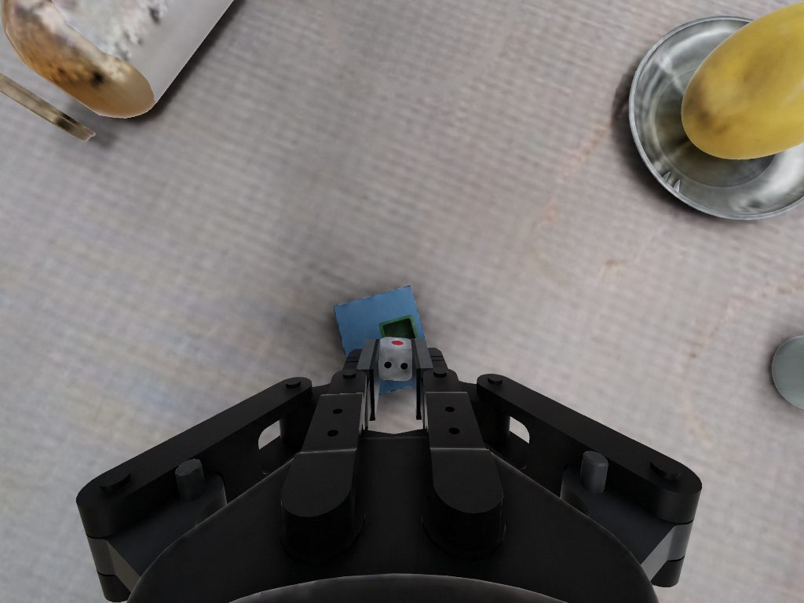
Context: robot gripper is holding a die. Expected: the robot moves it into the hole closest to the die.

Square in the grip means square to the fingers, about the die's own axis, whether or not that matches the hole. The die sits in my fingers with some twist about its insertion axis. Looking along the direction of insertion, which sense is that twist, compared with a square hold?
Clockwise
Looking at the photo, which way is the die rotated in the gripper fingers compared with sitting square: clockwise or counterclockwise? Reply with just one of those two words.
clockwise
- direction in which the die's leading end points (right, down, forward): [-0.03, -0.26, 0.96]
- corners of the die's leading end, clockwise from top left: (380, 335), (413, 338), (409, 367), (378, 365)
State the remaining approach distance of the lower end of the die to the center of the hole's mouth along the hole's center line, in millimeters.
Hard to tell when looking along the axis: about 14 to 34 mm. A side view would help.
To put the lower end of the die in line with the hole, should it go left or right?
right
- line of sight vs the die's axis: 24 degrees
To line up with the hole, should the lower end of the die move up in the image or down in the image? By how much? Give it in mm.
up, 7.7 mm
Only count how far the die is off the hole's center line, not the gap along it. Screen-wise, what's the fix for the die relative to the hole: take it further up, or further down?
Take it further up on the screen.
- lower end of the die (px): (395, 351)
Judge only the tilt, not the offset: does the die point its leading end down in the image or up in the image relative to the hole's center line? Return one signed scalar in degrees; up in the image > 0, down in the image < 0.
20
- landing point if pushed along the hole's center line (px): (395, 349)
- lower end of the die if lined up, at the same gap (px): (400, 336)
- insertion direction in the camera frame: [-0.02, 0.08, 1.00]
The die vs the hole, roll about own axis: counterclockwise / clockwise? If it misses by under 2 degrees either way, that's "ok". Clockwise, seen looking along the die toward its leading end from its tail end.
clockwise
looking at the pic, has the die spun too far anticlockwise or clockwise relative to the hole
clockwise
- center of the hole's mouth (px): (399, 335)
